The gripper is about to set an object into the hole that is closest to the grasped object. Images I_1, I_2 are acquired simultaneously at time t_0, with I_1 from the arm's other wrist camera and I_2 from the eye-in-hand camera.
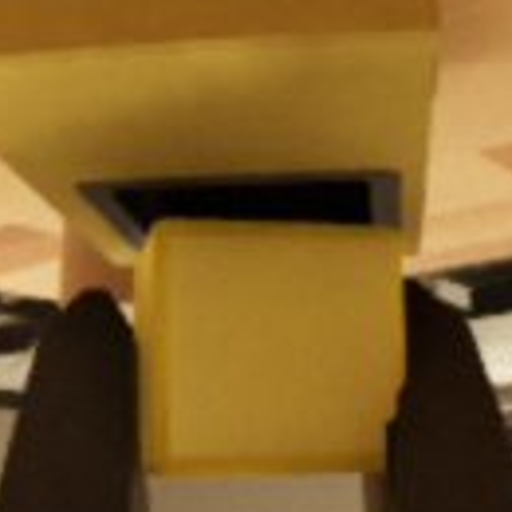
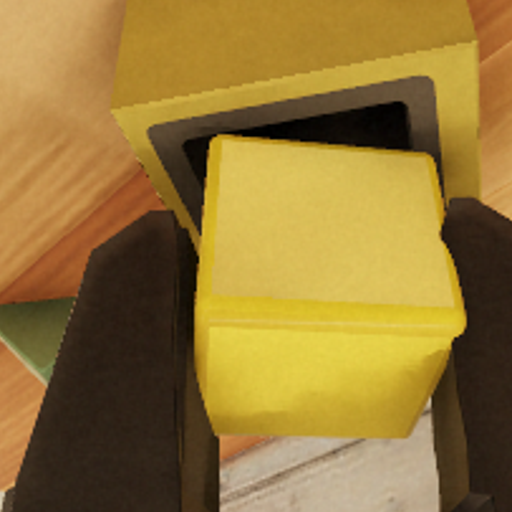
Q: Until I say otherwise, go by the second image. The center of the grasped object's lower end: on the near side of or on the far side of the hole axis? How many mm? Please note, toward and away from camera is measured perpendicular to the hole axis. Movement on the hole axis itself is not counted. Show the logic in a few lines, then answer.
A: The second image: leading end at [311, 211], hole at [314, 194]
The first image: leading end at [257, 243], hole at [253, 220]
Let g be the gap along the axis, d the offset away from the second image's camera, and s the offset to the right in the second image
s ≈ -0.5 mm
In the second image it looks 2.6 mm out along the axis: 0.75 g + 0.66 d = 2.6
In the first image it looks 2.9 mm out along the axis: 0.96 g - 0.28 d - 0.01 s = 2.9
Solving: g = 3.1 mm, d = 0.4 mm
Answer: 0.4 mm to the far side

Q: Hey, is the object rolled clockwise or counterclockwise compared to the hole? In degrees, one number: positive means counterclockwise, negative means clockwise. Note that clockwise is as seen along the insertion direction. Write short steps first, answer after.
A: Across its leading end, its midline runs from [208, 204] to [410, 219]
Matched to the hole, that would run from [213, 228] to [413, 195]
So it's rolled about 19° clockwise
Answer: -19

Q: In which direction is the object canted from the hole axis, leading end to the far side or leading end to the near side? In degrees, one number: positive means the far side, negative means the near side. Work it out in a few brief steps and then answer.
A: If it were straight, the object would be seen about 50° from end-on
It's seen about 46° from end-on
Its tail end leans 50 - 46 = 4° to the near side, so its leading end points to the far side
Answer: 4

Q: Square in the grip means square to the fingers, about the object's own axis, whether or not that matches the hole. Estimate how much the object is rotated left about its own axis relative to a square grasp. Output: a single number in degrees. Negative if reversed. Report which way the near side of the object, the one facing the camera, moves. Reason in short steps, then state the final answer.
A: Across its leading end, its midline runs from [208, 204] to [410, 219]
Square in the fingers, that would run from [209, 217] to [413, 206]
So it's rolled about 10° right
Answer: -10

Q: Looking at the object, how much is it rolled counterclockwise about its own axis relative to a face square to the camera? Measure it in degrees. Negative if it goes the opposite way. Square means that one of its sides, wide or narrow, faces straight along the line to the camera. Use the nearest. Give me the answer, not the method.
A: -9
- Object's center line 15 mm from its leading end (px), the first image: [259, 359]
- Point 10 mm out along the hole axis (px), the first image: [253, 295]
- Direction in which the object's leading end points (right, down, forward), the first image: [-0.03, -0.99, 0.13]
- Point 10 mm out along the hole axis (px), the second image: [317, 247]
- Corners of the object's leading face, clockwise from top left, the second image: [210, 127], [435, 147], [390, 278], [205, 267]
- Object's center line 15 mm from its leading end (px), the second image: [314, 294]
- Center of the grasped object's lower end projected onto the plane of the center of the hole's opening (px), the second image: [310, 195]
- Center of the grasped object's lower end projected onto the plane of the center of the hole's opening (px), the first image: [257, 220]

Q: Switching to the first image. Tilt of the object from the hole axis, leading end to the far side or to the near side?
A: Near side
